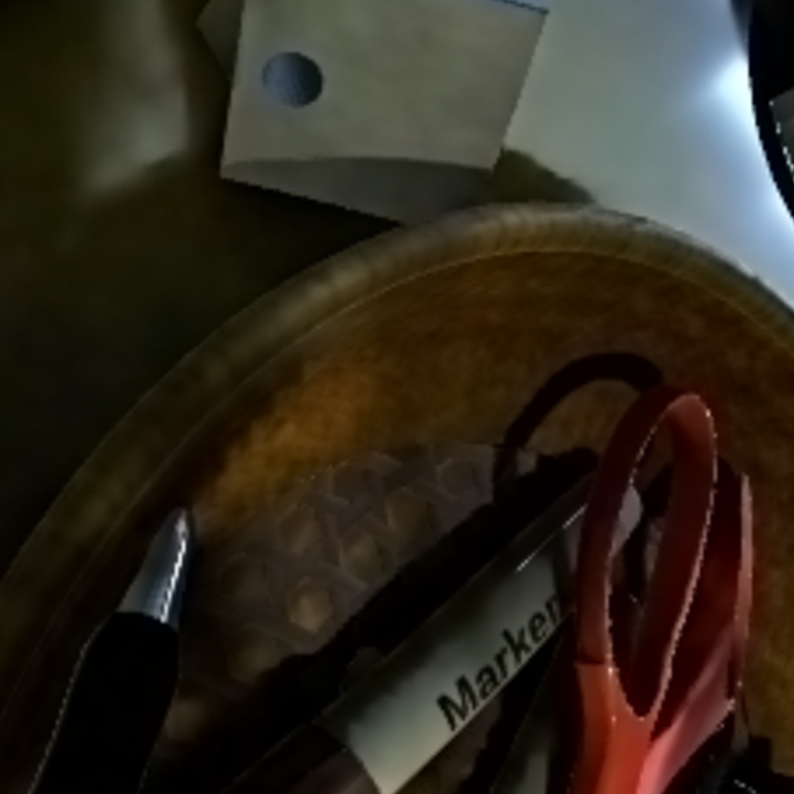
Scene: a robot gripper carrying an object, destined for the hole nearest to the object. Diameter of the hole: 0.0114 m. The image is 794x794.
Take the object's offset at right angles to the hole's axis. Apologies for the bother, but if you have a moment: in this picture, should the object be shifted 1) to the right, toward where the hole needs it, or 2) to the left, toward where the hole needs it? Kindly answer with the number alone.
2
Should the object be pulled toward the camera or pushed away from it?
pulled
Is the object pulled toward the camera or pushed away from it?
pushed
